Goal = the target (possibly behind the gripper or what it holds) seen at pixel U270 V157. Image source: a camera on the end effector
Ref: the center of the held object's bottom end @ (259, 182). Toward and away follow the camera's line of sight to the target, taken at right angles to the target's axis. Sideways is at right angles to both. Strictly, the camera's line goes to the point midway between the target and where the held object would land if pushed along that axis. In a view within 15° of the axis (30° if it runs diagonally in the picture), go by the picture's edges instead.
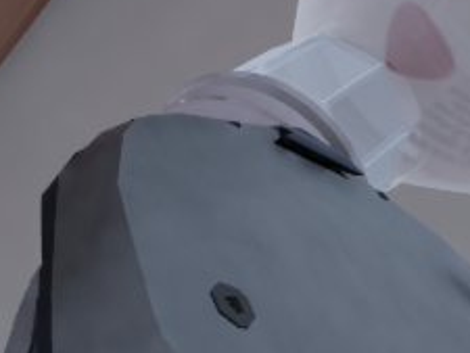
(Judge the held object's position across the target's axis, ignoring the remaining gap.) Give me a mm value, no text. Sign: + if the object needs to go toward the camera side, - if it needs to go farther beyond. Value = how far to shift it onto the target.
1.5

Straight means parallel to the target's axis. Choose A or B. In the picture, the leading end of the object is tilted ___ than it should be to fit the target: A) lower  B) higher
B

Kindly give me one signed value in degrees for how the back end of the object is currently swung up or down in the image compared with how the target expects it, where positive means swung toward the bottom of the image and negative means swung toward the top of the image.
+8°

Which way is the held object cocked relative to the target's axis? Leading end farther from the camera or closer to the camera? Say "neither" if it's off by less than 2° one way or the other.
neither

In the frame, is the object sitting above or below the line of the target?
Below

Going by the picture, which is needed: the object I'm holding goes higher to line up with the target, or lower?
higher
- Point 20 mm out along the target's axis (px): (182, 218)
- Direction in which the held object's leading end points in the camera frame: [0.45, -0.30, 0.84]
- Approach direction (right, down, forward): [0.54, -0.21, 0.82]
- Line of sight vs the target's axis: 42°
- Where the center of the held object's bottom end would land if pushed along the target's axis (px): (271, 173)
